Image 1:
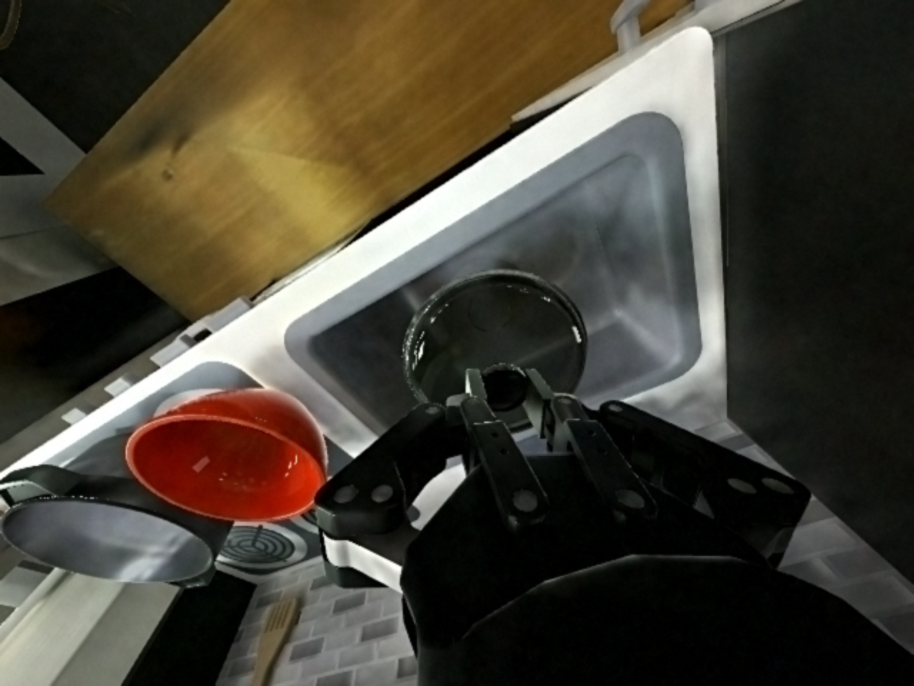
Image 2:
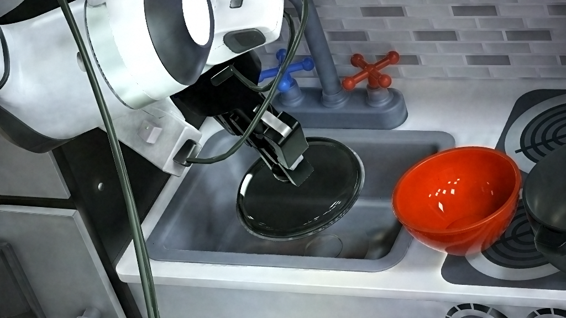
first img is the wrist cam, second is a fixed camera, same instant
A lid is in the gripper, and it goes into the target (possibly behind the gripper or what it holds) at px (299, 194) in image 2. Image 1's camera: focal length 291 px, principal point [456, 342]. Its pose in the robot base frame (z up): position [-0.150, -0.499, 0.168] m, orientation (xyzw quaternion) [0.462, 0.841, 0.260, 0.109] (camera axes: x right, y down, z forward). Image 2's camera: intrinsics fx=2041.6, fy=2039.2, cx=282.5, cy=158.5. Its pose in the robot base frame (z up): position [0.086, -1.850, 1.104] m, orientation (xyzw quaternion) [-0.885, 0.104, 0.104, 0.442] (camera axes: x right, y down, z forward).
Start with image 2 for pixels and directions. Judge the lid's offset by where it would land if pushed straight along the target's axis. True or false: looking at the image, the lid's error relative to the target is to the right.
True

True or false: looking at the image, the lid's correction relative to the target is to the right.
False

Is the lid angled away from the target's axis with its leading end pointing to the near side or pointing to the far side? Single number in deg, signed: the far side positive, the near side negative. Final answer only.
+5

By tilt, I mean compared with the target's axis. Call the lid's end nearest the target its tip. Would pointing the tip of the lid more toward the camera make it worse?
No

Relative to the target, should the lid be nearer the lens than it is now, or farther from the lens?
Farther

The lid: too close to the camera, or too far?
Too close

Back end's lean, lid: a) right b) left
b
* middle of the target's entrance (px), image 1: [506, 354]
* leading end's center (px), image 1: [494, 360]
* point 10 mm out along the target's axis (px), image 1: [509, 362]
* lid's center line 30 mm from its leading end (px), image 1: [501, 385]
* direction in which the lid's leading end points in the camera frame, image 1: [-0.02, -0.44, 0.90]
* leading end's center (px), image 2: [300, 191]
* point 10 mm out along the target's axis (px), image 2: [296, 186]
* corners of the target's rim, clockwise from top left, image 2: [223, 135], [443, 140], [385, 260], [156, 248]
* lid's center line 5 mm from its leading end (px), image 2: [298, 187]
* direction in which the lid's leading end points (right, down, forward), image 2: [0.34, 0.68, 0.65]
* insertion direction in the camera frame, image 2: [0.28, 0.76, 0.59]
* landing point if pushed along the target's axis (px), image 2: [303, 200]
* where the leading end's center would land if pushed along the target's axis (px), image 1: [491, 350]

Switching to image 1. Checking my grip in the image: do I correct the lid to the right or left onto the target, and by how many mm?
Right, 9 mm

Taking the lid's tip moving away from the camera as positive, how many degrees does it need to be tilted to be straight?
-7°
